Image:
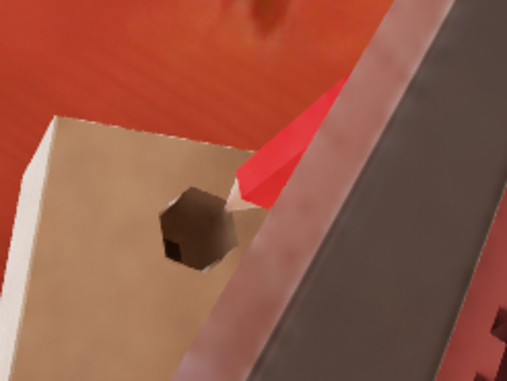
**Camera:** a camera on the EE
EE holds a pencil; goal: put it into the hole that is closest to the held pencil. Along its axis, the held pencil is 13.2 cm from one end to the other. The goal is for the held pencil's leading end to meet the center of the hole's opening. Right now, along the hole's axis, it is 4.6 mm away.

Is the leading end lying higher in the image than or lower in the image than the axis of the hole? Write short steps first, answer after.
Leading end at (226, 209), hole at (198, 229)
Gap along the axis ≈ 4.6 mm
Pushed straight in, it lands at (219, 215)
Its miss has a component of 14.9 px toward the top of the picture
Scale that way ≈ 6.59 px/mm
Offset = 14.9 / 6.59 = 2.3 mm
Answer: Higher

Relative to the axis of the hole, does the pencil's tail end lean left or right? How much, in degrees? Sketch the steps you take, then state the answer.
Leading end at (226, 209)
30 mm back along its center line: (288, 159)
If it were straight, that would be at (279, 166)
The difference has a component of 10.0 px right
At about 7.33 px/mm, that's 10.0 / 7.33 = 1.4 mm
Its tail end leans asin(1.4 / 30) = 3° that way, so its leading end points left
Answer: Right, 3 deg

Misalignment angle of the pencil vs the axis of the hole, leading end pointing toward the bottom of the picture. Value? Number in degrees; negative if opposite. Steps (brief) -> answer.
Leading end at (226, 209)
30 mm back along its center line: (288, 159)
If it were straight, that would be at (279, 166)
The difference has a component of 7.7 px toward the top of the picture
At about 7.49 px/mm, that's 7.7 / 7.49 = 1.0 mm
Its tail end leans asin(1.0 / 30) = 2° that way, so its leading end points toward the bottom of the picture
Answer: +2
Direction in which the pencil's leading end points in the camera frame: [-0.29, 0.39, 0.87]
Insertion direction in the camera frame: [-0.25, 0.36, 0.90]
